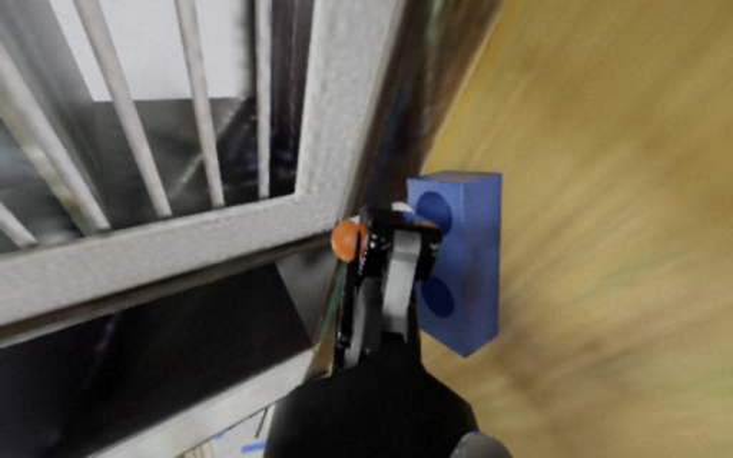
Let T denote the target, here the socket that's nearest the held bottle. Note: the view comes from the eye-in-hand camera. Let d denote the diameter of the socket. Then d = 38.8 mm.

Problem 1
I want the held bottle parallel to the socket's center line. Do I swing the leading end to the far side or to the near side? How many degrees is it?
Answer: Near side, 3 degrees

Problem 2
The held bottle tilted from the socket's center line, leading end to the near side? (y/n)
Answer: No

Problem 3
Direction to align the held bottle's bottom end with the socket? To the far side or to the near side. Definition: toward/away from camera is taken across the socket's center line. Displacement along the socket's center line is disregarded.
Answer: Near side

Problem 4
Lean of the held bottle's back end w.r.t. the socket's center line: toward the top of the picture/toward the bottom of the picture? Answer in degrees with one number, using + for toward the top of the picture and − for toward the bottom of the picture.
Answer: 0
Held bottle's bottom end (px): (403, 224)
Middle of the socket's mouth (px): (433, 215)
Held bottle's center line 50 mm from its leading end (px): (347, 242)
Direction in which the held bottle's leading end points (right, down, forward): [0.80, -0.24, 0.55]
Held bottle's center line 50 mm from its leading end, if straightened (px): (346, 243)
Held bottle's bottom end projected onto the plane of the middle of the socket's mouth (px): (429, 216)
